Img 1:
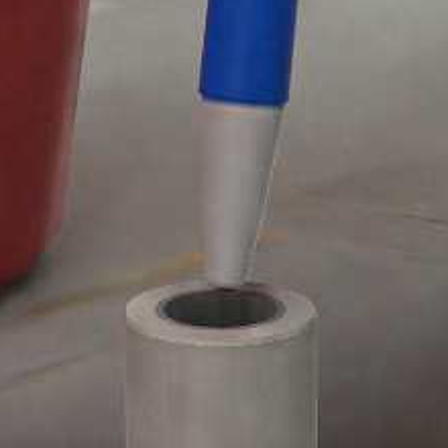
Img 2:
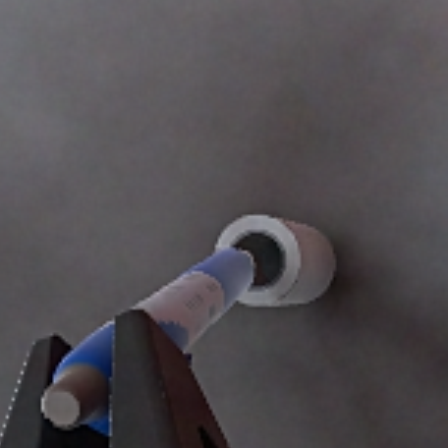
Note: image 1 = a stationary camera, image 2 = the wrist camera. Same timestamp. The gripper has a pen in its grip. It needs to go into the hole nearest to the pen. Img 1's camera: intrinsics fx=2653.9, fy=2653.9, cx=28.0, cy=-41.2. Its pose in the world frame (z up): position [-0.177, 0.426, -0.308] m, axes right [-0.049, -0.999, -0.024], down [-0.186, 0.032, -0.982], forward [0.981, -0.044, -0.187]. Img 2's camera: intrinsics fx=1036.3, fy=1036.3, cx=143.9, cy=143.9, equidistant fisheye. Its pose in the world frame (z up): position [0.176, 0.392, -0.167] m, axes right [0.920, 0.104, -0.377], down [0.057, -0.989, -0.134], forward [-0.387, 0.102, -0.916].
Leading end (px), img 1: [225, 286]
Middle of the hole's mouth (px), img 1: [220, 309]
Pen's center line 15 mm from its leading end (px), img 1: [238, 152]
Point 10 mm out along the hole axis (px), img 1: [219, 223]
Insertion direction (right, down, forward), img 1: [0.02, 0.98, 0.19]
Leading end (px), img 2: [244, 260]
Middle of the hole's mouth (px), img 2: [256, 260]
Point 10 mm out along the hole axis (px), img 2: [244, 258]
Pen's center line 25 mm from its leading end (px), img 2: [228, 274]
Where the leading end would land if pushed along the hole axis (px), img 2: [248, 261]
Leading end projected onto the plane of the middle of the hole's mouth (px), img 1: [226, 314]
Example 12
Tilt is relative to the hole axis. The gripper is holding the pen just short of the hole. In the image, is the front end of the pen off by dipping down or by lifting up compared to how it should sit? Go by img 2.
up
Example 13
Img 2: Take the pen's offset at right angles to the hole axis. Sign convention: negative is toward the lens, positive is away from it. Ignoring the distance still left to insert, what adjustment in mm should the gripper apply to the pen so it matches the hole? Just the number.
-1.9
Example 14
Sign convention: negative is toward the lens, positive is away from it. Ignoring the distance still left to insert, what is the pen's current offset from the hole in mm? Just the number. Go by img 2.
1.9
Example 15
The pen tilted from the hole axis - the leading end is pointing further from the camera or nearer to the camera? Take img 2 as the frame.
Further
